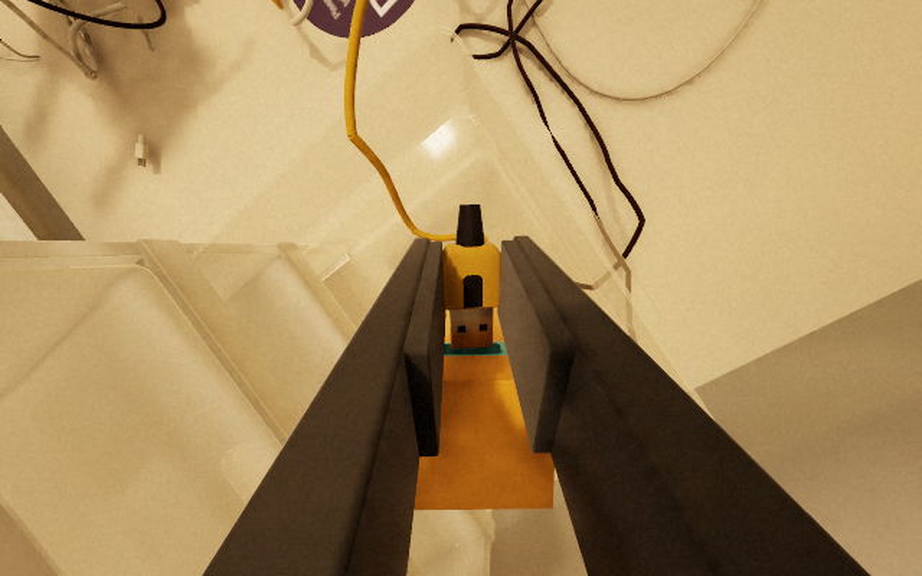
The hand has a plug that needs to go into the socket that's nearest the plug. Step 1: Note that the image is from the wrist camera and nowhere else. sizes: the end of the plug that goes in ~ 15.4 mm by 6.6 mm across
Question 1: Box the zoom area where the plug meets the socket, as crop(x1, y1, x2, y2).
crop(330, 180, 550, 400)
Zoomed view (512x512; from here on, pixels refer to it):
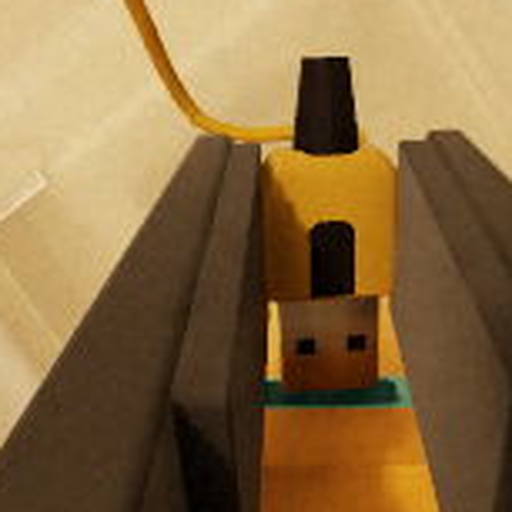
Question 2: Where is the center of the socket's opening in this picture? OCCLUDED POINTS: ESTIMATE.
[329, 391]
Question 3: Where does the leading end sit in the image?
[328, 381]
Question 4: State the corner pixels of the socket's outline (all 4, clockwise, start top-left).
[263, 380], [392, 378], [403, 404], [258, 405]
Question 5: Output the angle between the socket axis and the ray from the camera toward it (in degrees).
69
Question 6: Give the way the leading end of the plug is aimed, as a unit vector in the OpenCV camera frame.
[0.02, 0.95, 0.31]
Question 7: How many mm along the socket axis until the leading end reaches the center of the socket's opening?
3 mm
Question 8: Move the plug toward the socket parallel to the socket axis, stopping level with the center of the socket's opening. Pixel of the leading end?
[328, 401]
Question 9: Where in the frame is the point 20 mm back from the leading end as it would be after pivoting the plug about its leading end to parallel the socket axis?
[327, 223]
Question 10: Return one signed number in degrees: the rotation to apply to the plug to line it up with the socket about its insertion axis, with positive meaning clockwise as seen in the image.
7
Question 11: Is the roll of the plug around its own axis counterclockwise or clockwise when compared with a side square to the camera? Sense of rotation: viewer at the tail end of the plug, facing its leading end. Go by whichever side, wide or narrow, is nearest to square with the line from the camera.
counterclockwise
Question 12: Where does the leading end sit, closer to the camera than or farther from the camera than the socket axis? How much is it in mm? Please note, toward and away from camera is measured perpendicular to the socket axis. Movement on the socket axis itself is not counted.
3 mm closer
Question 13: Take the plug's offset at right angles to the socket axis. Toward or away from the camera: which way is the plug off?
Toward the camera
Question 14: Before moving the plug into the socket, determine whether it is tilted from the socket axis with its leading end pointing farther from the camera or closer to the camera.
farther
